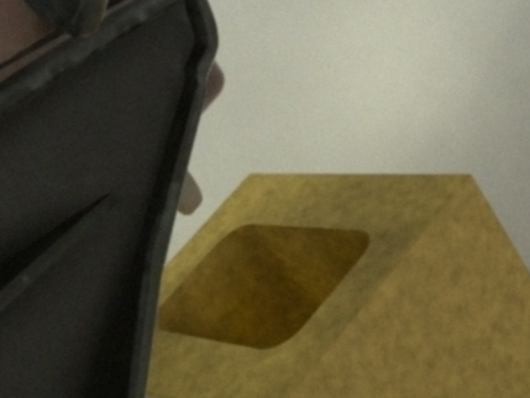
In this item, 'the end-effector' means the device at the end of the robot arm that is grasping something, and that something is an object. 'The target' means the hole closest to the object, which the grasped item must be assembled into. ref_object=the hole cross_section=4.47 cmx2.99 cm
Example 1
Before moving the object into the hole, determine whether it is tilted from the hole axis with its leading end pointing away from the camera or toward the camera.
toward
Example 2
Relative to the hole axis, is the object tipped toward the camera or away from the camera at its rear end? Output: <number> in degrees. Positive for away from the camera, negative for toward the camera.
2
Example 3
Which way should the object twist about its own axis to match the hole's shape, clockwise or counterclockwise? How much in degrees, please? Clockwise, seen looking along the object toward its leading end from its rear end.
clockwise, 11 deg
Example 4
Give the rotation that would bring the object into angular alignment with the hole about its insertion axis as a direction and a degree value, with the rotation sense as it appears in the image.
clockwise 11 deg
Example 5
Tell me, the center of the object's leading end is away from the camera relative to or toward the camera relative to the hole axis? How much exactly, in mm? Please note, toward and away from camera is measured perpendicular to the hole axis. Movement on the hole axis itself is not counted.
away, 3 mm
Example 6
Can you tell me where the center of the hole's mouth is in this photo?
(255, 281)
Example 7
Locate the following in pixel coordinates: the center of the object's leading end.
(171, 212)
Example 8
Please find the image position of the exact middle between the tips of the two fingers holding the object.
(118, 89)
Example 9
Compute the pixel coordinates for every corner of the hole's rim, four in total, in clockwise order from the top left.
(235, 223), (382, 231), (280, 353), (142, 326)
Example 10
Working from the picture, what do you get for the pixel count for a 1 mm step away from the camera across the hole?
2.5
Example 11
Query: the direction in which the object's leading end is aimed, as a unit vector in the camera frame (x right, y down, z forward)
[0.51, 0.74, 0.45]
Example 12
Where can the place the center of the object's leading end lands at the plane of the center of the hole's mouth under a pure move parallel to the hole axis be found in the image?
(230, 291)
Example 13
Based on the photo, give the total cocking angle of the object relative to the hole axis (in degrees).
3 deg
